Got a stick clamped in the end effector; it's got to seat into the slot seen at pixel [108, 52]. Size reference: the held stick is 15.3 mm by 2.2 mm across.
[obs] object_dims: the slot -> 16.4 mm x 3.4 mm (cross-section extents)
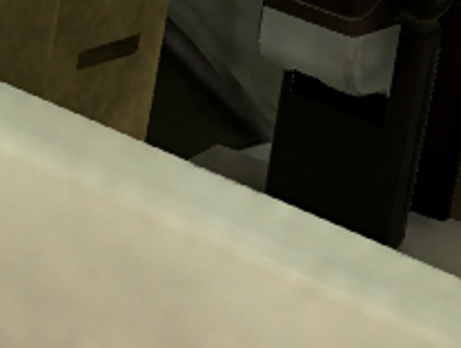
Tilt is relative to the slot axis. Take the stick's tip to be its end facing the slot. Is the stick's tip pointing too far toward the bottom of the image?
Yes

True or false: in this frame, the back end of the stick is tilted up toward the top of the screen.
True

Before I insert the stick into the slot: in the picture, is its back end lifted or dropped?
Lifted

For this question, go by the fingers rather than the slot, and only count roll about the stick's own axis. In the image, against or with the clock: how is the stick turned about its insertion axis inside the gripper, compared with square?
against the clock

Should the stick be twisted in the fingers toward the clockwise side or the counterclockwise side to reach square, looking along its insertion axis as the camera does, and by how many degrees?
the clockwise side, 7 degrees

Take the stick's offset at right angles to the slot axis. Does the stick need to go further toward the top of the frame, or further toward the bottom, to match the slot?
Further toward the top

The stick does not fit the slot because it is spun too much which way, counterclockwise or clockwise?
counterclockwise

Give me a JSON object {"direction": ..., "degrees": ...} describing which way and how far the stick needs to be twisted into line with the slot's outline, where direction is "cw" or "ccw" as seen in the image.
{"direction": "cw", "degrees": 7}
